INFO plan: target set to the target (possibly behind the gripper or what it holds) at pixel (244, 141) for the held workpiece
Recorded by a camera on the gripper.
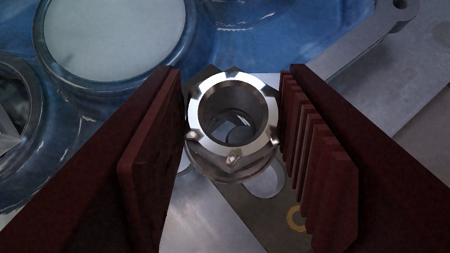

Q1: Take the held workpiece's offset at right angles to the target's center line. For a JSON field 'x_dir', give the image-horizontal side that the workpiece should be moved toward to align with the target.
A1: right
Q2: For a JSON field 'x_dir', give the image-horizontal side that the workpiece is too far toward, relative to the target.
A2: left
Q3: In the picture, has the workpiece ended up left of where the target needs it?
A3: Yes
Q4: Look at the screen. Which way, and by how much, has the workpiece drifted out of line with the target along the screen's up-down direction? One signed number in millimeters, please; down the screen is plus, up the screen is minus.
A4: +1.1 mm
